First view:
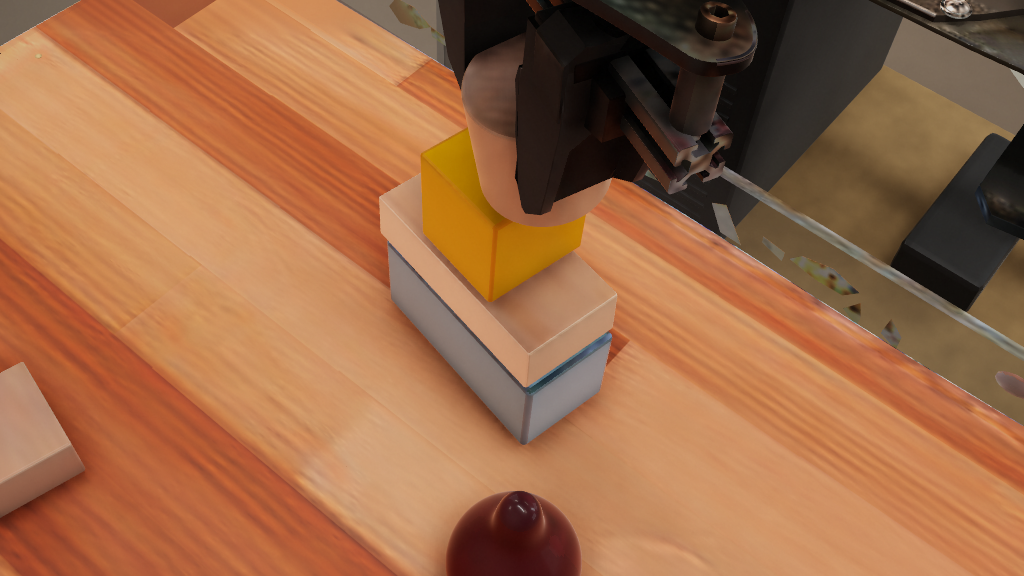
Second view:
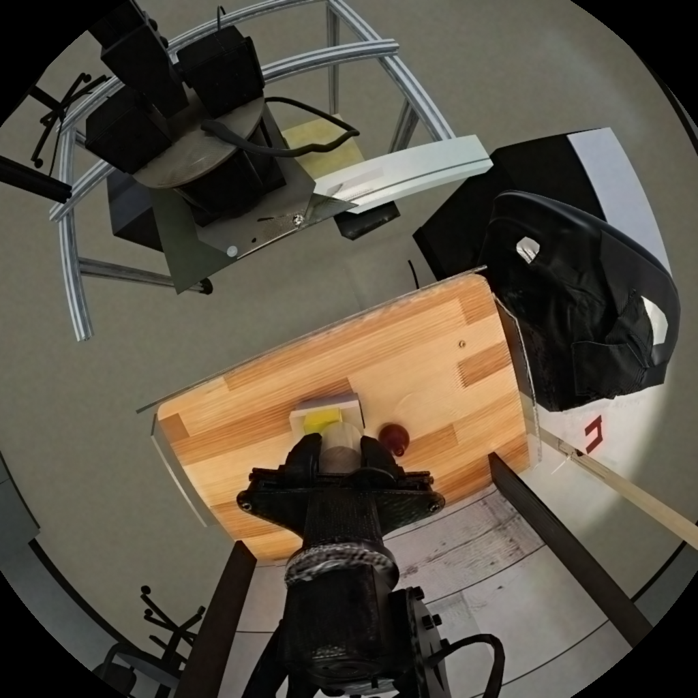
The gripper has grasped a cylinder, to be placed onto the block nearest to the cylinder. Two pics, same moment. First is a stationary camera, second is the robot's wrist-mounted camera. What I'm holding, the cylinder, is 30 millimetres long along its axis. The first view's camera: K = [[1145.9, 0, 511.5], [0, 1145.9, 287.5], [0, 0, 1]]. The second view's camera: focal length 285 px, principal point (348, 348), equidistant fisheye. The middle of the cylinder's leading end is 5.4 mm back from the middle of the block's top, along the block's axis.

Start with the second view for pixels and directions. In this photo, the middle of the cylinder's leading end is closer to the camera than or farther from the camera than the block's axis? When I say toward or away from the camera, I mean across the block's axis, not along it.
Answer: Closer

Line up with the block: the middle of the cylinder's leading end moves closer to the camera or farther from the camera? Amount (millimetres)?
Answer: 4.0 mm farther

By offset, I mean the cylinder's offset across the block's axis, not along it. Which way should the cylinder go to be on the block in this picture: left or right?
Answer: left

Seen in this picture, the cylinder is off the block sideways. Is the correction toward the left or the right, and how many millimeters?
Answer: Toward the left, 11.0 mm

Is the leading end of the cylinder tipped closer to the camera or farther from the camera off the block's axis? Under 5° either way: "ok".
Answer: Closer

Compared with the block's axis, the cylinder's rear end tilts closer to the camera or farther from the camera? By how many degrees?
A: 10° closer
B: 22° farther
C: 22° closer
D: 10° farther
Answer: D
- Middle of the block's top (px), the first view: (507, 160)
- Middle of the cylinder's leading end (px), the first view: (546, 173)
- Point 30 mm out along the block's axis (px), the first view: (513, 63)
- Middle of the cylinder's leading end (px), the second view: (340, 438)
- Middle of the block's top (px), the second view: (325, 439)
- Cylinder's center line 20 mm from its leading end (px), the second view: (340, 455)
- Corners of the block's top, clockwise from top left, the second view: (302, 425), (340, 418), (347, 453), (311, 459)
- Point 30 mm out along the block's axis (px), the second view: (323, 458)
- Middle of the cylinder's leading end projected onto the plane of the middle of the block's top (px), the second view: (340, 435)
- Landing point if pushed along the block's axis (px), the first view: (544, 189)
